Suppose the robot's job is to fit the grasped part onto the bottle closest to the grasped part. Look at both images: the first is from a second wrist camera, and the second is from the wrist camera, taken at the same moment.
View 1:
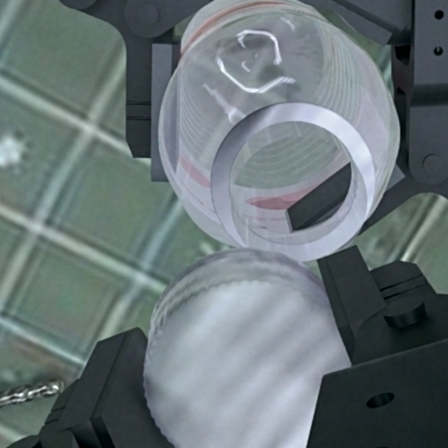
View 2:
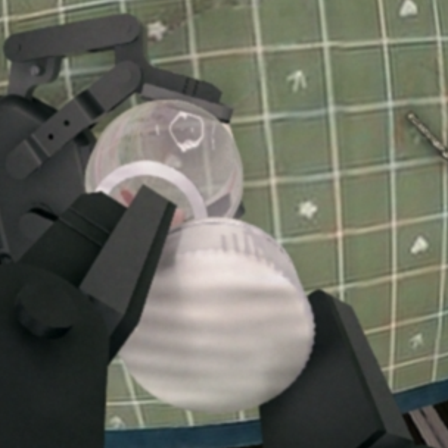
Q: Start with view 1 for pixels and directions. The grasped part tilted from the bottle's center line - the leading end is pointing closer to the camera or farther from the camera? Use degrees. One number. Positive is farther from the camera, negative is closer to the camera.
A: 0
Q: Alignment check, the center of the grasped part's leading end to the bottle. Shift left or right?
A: right
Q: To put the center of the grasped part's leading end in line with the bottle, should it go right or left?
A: right
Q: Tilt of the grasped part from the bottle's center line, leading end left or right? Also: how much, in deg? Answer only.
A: 0°
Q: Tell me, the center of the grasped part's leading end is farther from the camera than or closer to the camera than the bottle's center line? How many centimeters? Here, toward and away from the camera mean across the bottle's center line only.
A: farther, 1.22 cm
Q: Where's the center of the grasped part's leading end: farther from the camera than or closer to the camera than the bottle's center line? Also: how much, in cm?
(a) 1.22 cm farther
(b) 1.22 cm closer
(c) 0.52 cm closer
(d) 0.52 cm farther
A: a
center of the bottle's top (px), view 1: [293, 184]
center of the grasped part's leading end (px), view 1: [246, 338]
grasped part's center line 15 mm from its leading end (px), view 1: [249, 380]
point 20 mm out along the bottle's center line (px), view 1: [301, 212]
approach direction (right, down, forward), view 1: [-0.03, -0.29, 0.96]
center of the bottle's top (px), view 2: [147, 220]
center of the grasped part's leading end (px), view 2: [214, 296]
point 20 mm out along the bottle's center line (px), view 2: [136, 247]
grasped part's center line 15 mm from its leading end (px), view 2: [215, 341]
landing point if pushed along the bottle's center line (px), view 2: [212, 222]
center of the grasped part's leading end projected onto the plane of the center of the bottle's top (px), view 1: [240, 252]
